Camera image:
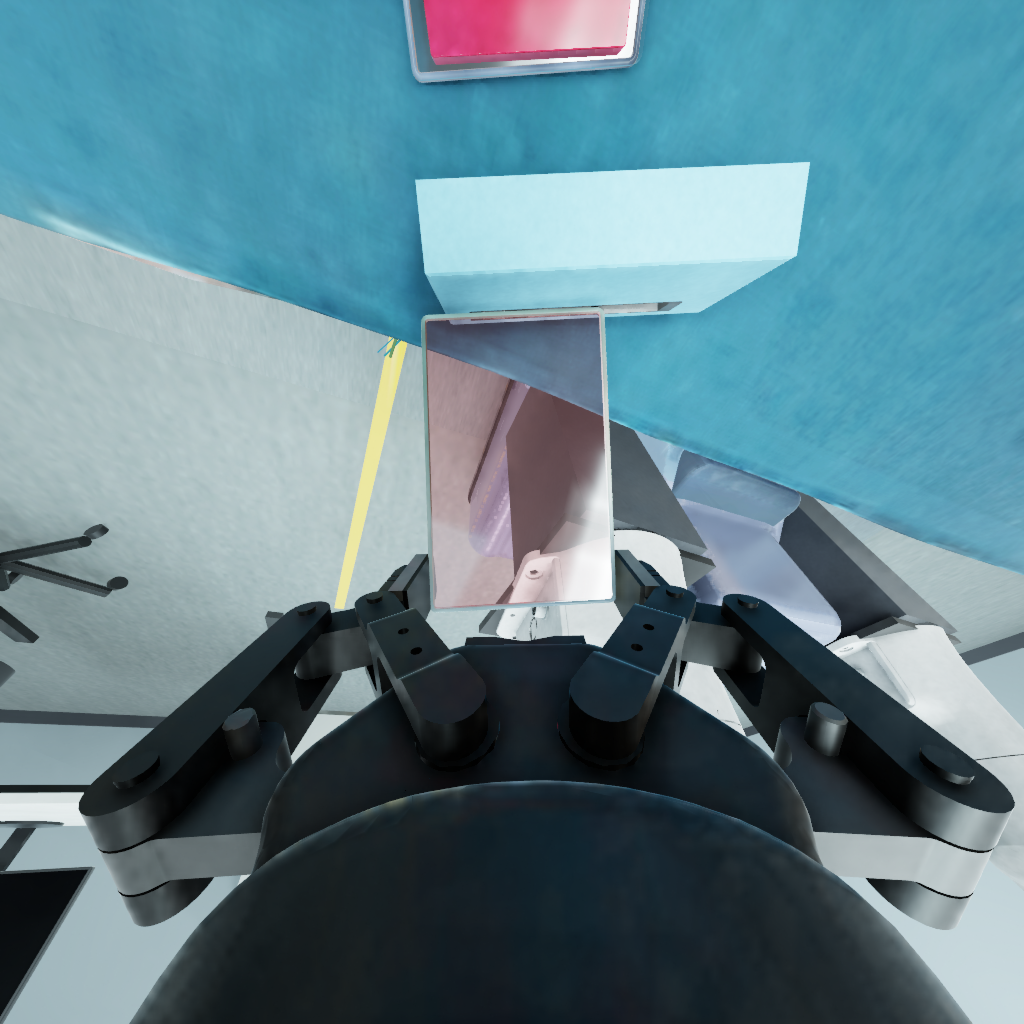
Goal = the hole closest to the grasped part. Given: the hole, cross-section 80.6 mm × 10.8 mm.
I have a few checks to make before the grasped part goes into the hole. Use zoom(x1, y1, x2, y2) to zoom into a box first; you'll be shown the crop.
zoom(290, 140, 880, 730)
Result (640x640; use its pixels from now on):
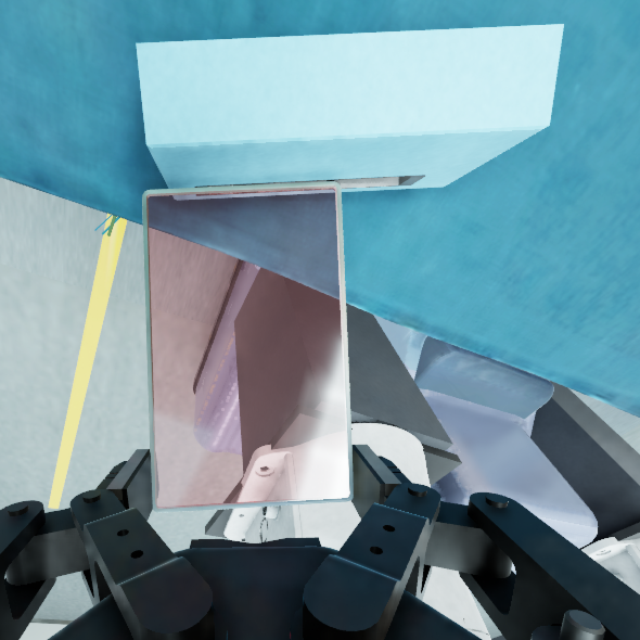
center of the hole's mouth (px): (307, 185)
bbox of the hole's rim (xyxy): [207, 176, 412, 194]
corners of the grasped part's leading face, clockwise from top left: (142, 188), (338, 178), (334, 187), (146, 196)
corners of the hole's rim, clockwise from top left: (207, 186), (412, 176), (400, 185), (209, 194)
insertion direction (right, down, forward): [-0.05, -0.97, -0.25]
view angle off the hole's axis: 74.0°
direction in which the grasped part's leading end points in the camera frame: [-0.04, -1.00, -0.06]
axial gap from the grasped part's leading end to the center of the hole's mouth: 2.0 mm
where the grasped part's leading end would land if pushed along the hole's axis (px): (239, 181)
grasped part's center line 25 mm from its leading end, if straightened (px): (243, 257)
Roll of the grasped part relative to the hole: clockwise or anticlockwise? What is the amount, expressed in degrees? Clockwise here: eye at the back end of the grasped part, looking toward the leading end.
1.8° anticlockwise
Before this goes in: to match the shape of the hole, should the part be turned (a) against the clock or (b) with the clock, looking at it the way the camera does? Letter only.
b
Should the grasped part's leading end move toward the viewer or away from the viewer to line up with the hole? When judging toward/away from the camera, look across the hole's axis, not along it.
away
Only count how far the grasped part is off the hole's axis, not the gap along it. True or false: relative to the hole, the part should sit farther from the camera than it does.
True
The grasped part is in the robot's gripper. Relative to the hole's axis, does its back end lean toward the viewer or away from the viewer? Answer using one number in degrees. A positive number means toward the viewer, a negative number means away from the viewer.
11.3
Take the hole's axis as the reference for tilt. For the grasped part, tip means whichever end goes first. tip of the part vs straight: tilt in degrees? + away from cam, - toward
+11.3°
